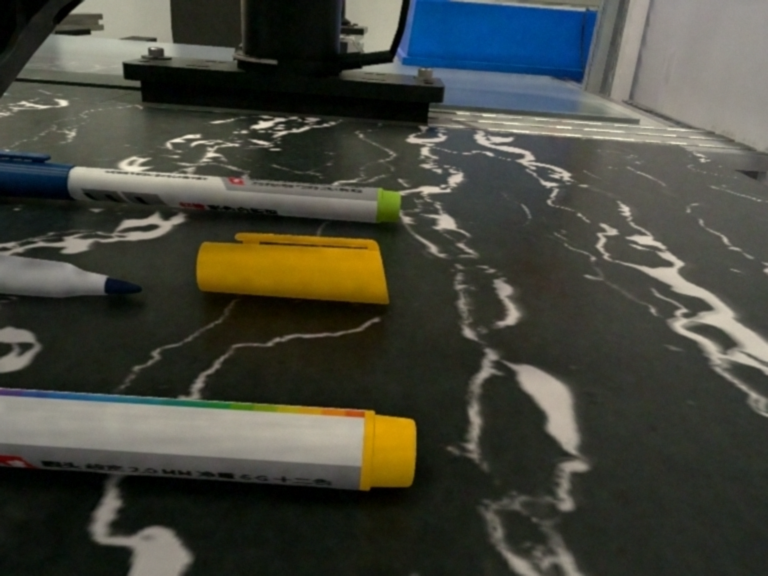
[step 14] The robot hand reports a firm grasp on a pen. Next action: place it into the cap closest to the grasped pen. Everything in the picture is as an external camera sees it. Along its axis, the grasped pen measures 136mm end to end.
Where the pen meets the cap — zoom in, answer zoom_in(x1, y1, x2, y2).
zoom_in(0, 130, 300, 430)
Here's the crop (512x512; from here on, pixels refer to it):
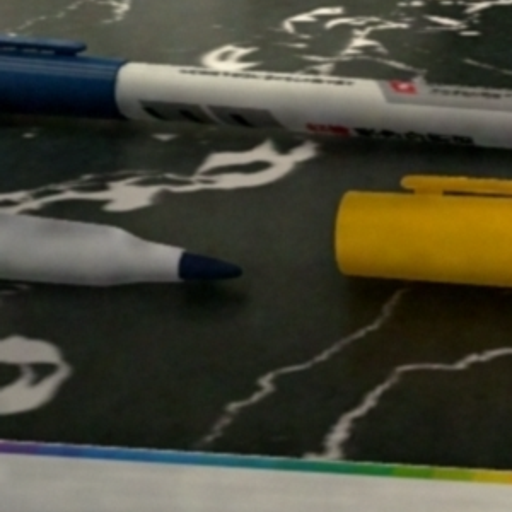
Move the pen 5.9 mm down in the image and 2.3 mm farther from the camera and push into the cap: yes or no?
No. That move goes the wrong way. Swing the pen's back end 3 degrees down in the image, pivoting on its leading end. Shift the pen 5.9 mm up in the image and 2.3 mm farther from the camera. Then push it straight in.
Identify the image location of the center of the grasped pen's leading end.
(242, 272)
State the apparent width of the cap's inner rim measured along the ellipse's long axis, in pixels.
72
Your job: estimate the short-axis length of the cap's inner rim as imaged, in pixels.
19
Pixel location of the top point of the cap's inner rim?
(348, 197)
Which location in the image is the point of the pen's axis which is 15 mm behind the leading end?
(124, 259)
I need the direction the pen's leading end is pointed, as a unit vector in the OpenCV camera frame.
[0.99, 0.11, 0.05]
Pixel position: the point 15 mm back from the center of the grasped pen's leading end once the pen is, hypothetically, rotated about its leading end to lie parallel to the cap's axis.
(124, 265)
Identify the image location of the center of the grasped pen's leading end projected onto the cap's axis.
(251, 227)
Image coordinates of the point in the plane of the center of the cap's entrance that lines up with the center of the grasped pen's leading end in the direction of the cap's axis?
(339, 277)
